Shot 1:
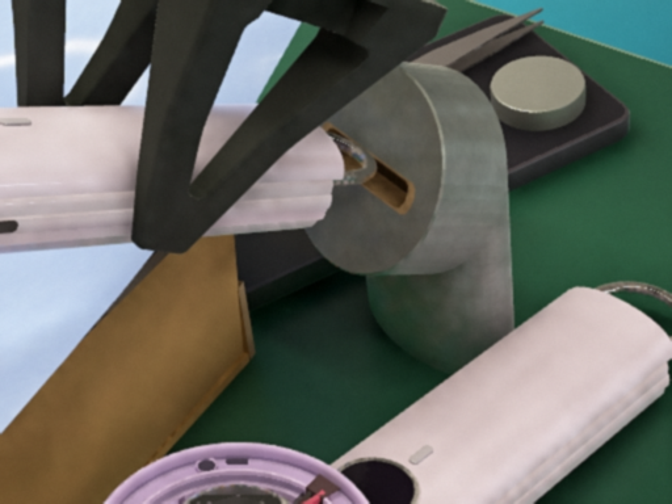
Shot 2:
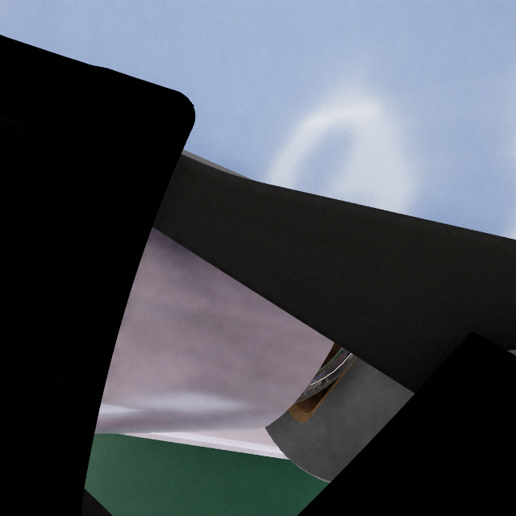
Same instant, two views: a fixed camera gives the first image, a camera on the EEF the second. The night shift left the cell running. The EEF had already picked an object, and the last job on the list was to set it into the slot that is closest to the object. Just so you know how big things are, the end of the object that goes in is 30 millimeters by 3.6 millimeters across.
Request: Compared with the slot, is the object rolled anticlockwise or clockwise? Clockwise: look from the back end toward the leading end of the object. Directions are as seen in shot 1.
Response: Anticlockwise

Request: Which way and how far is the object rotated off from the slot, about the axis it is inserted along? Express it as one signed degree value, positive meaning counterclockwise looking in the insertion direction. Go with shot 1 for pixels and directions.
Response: +2°

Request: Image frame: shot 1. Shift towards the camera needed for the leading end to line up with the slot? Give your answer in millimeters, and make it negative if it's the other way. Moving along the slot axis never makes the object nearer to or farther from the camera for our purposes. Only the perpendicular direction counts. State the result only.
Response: 0.5

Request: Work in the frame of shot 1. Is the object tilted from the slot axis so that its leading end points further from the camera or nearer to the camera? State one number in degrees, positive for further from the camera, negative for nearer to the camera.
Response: 0

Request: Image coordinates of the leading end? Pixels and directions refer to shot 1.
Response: (361, 151)

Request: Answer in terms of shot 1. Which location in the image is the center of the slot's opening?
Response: (363, 167)

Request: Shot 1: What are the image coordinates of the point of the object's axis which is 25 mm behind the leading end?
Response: (289, 154)

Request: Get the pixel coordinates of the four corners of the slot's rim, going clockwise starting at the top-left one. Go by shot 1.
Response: (329, 124), (411, 184), (400, 211), (319, 151)

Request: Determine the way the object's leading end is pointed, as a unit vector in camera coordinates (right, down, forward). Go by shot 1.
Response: [0.72, -0.08, 0.69]

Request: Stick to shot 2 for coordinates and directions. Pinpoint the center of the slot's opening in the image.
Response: (340, 348)

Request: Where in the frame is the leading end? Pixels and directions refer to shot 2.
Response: (355, 351)

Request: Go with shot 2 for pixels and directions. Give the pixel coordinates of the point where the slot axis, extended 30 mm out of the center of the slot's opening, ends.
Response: (246, 335)

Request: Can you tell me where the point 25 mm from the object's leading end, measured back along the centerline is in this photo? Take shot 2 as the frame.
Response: (272, 339)

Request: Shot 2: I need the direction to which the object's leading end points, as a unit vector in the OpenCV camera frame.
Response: [0.71, 0.20, 0.68]

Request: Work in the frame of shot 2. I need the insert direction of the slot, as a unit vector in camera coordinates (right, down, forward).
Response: [0.66, 0.19, 0.73]

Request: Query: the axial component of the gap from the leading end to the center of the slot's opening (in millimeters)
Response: 0.6

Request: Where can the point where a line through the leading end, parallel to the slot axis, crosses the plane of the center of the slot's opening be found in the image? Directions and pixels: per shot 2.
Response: (356, 351)

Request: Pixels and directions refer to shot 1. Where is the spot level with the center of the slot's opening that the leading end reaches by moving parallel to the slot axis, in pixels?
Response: (363, 151)
